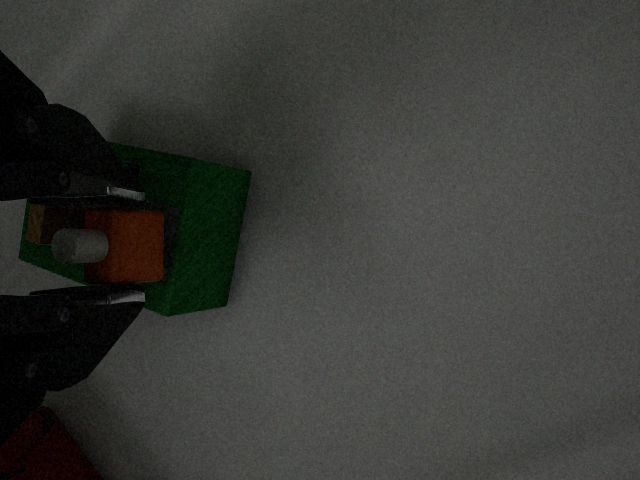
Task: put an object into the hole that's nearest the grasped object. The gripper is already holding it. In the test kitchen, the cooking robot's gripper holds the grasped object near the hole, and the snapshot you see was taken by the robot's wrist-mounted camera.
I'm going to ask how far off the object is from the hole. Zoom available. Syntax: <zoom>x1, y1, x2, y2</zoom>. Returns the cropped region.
<zoom>0, 120, 220, 340</zoom>
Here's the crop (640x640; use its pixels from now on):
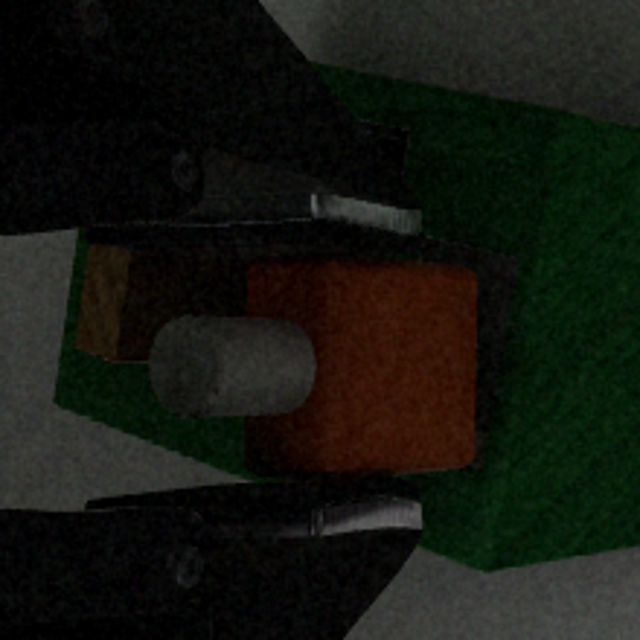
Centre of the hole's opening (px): (447, 350)
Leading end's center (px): (440, 366)
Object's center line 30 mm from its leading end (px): (234, 366)
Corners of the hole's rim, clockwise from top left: (417, 231), (516, 256), (479, 471), (383, 438)
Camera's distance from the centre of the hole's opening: 18.6 cm
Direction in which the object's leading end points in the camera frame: [0.38, 0.01, 0.93]
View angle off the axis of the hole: 45°
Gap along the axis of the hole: 2.8 mm
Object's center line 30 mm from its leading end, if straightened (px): (217, 367)
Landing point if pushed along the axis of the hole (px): (457, 366)
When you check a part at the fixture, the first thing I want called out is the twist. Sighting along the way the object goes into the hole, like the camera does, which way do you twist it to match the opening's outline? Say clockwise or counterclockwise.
clockwise
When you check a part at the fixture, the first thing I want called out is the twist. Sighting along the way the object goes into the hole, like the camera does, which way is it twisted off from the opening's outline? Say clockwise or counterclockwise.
counterclockwise
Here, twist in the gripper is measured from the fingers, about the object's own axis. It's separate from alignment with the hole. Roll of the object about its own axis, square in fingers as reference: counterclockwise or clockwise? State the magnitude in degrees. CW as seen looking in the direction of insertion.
Clockwise, 1°
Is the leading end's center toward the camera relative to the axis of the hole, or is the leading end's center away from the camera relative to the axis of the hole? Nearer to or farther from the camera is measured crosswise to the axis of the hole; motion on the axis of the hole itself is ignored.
Toward
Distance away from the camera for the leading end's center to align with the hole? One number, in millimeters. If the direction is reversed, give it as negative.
+1.6
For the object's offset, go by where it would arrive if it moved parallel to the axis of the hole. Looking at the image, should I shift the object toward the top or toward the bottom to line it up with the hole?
Shift it toward the top of the image.
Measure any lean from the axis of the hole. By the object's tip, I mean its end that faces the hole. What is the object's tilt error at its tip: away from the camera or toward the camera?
The tip is off by 5° away from the camera.
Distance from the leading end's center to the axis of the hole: 2.5 mm
